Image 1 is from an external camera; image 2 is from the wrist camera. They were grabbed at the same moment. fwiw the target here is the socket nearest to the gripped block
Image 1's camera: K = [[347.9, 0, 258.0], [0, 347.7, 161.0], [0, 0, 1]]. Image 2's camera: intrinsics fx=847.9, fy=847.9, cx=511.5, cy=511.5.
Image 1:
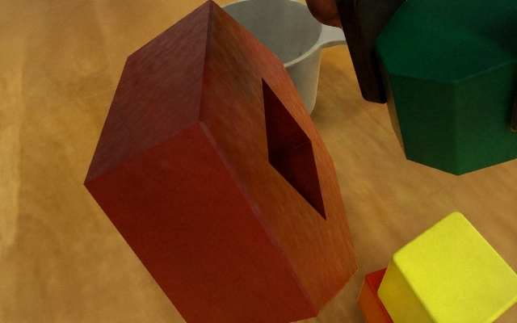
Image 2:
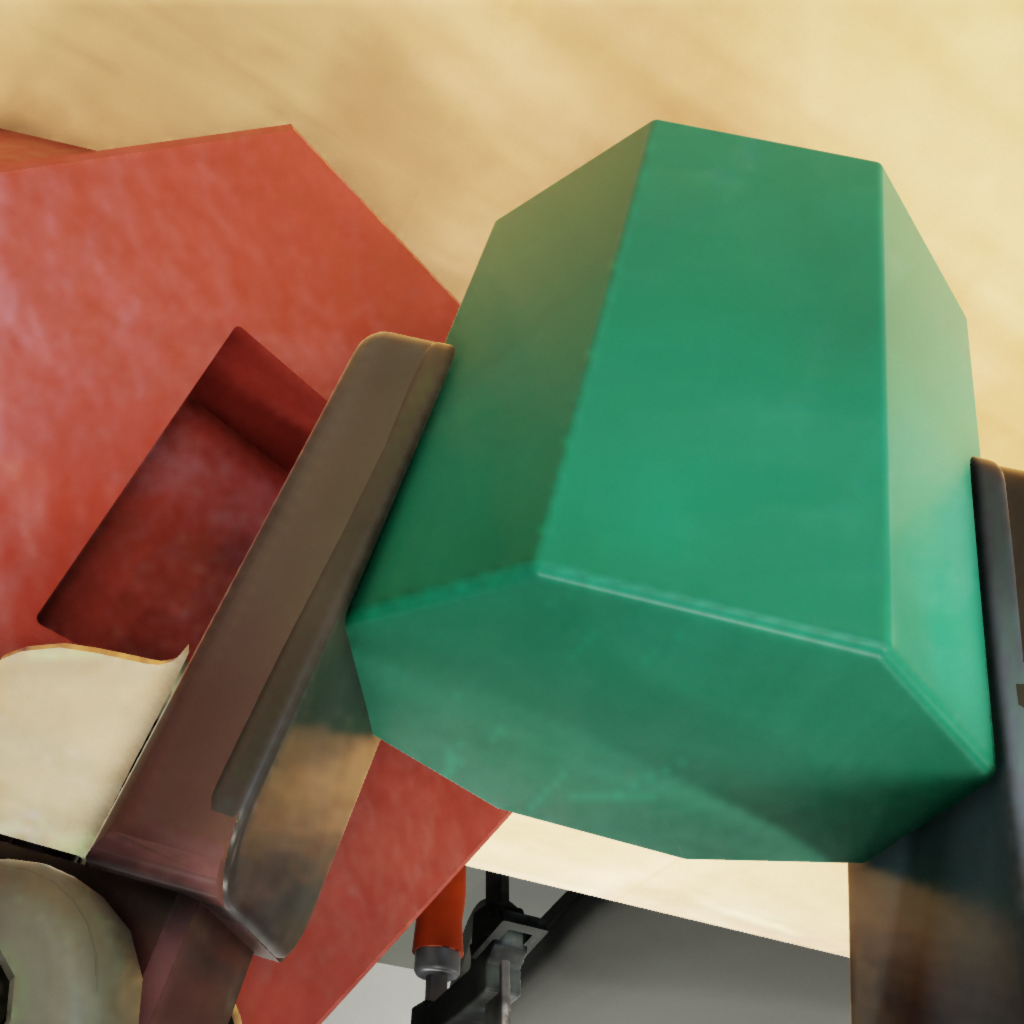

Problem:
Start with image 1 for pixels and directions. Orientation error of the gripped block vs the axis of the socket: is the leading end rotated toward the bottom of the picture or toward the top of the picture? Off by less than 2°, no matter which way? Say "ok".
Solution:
Up
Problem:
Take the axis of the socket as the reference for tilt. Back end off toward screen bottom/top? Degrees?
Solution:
Toward screen bottom, 4°
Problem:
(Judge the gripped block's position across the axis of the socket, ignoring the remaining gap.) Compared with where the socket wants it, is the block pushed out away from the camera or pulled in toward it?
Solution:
Pulled in
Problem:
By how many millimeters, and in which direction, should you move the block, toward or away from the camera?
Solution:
3.4 mm away from the camera
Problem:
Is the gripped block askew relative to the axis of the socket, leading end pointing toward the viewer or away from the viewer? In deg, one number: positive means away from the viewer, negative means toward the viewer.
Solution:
-6
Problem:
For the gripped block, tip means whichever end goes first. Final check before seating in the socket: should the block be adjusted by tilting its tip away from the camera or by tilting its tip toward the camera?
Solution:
It should be adjusted by tilting its tip 6° away from the camera.
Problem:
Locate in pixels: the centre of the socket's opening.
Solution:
(294, 149)
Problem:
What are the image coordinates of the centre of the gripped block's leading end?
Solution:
(390, 104)
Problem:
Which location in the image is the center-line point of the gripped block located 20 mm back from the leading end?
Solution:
(462, 78)
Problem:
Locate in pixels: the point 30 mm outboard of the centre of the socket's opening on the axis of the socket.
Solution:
(379, 111)
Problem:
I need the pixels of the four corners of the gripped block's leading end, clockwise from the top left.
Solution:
(369, 36), (389, 75), (408, 163), (390, 124)
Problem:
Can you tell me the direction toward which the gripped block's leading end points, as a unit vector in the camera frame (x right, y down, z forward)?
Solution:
[-0.90, 0.32, 0.29]
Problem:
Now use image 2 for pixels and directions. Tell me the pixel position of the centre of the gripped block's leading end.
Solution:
(490, 562)
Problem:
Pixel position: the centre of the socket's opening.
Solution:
(288, 556)
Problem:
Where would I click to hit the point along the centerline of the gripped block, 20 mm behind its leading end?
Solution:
(688, 507)
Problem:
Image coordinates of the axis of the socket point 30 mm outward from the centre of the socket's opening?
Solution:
(460, 527)
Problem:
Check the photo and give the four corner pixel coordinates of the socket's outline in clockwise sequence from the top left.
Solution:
(237, 323), (459, 514), (339, 785), (33, 620)
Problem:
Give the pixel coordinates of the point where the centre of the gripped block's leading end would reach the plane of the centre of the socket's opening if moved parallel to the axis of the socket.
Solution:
(289, 587)
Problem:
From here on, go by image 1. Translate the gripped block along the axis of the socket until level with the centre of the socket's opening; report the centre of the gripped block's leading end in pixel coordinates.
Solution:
(290, 148)
